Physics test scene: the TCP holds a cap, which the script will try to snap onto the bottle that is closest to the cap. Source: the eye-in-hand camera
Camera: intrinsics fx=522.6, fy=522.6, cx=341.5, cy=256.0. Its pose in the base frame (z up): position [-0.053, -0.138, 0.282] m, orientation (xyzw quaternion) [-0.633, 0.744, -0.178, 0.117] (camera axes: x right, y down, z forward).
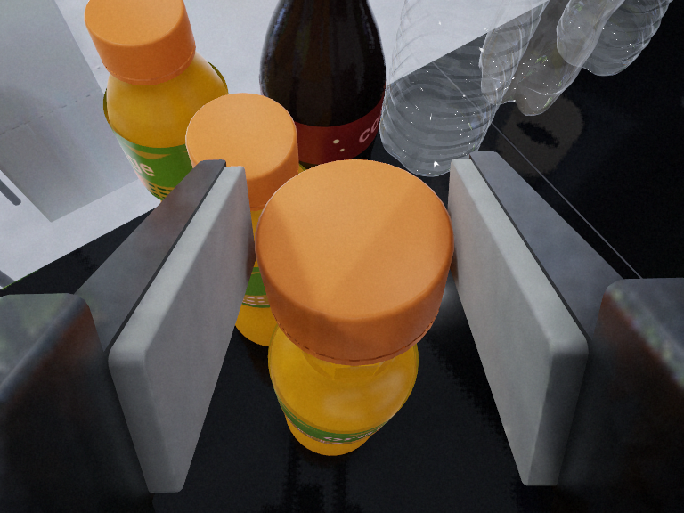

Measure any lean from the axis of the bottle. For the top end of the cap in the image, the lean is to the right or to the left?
left
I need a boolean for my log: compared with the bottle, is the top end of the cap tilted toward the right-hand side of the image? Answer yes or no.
no
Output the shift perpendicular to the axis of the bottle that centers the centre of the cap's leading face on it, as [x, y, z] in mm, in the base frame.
[4.3, -2.8, 0.0]
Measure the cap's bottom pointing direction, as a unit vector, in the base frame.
[-0.15, -0.06, -0.99]
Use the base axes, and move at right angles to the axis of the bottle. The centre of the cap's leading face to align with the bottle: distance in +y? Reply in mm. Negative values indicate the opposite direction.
-2.8
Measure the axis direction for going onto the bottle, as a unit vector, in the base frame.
[0.00, 0.00, -1.00]
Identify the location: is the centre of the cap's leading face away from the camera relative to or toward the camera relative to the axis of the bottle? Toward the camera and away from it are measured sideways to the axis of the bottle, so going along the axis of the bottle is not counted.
Toward
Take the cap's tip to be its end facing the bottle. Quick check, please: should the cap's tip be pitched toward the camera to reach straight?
No
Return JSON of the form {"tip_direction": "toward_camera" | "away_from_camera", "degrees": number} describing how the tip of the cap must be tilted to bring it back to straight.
{"tip_direction": "away_from_camera", "degrees": 7}
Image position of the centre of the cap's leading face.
[354, 284]
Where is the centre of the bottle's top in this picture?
[352, 317]
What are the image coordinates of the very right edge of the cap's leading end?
[441, 298]
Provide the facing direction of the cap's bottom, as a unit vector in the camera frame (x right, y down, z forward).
[0.03, 0.53, 0.85]
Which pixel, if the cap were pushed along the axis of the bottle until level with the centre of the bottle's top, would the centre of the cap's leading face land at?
[344, 335]
